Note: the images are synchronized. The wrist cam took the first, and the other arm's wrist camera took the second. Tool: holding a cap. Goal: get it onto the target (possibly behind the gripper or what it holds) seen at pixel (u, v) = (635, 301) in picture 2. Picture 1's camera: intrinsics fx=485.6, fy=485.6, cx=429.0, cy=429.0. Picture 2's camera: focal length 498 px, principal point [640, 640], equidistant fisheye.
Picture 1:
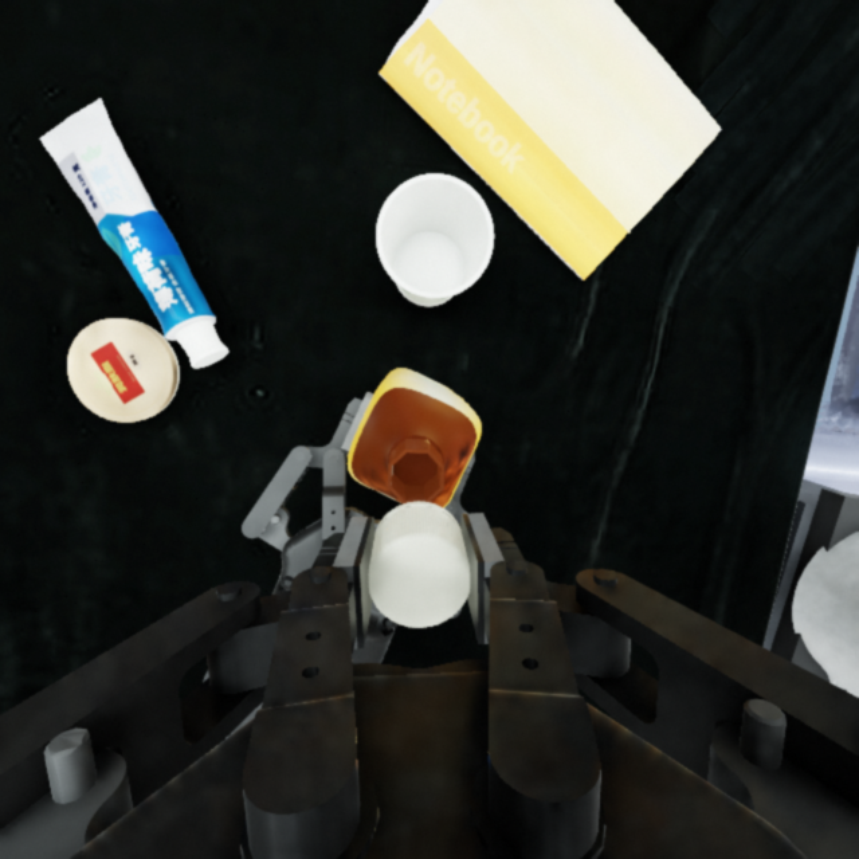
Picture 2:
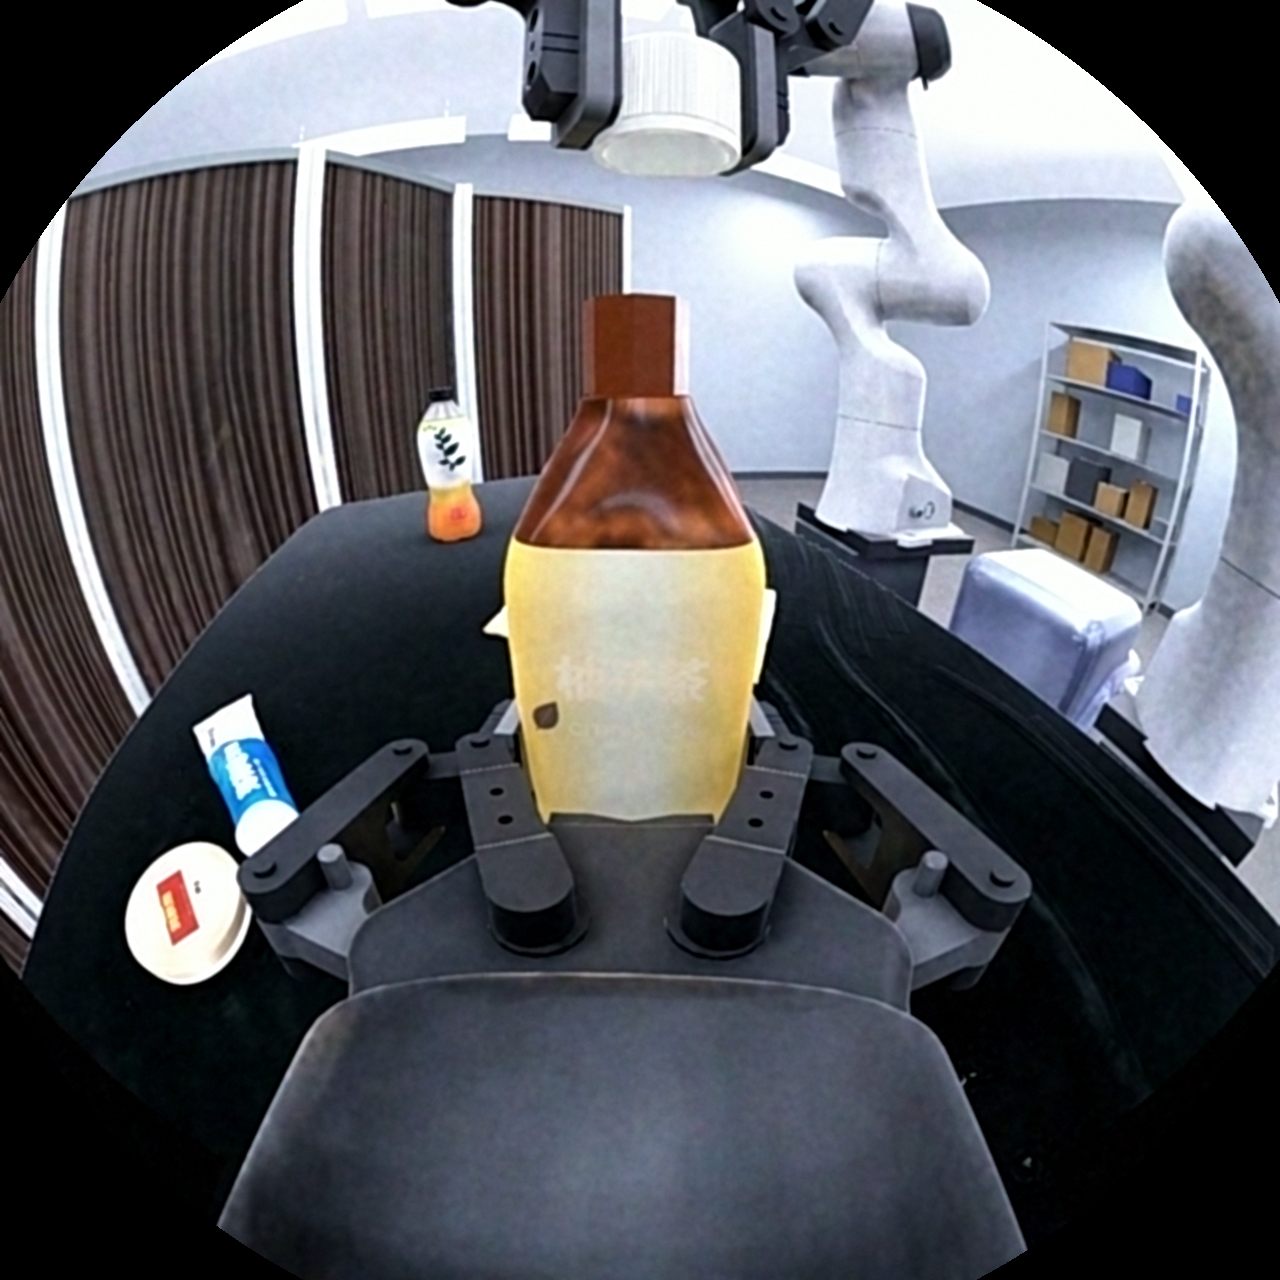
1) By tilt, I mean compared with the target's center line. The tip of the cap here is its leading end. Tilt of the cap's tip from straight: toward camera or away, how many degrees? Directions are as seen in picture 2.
Away, 2.1°
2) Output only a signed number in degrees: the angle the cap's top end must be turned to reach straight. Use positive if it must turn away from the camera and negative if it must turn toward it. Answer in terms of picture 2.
2.1
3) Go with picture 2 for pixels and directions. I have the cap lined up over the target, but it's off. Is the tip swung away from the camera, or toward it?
Away from the camera.
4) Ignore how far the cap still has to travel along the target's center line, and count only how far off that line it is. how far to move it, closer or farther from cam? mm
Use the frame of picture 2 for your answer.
farther, 12.3 mm
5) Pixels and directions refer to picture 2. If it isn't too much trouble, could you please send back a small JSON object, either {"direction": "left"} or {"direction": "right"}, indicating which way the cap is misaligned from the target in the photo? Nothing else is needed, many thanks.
{"direction": "right"}
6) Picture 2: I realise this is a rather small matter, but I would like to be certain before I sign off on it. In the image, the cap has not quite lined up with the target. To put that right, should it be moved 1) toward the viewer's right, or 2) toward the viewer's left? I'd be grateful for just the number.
2
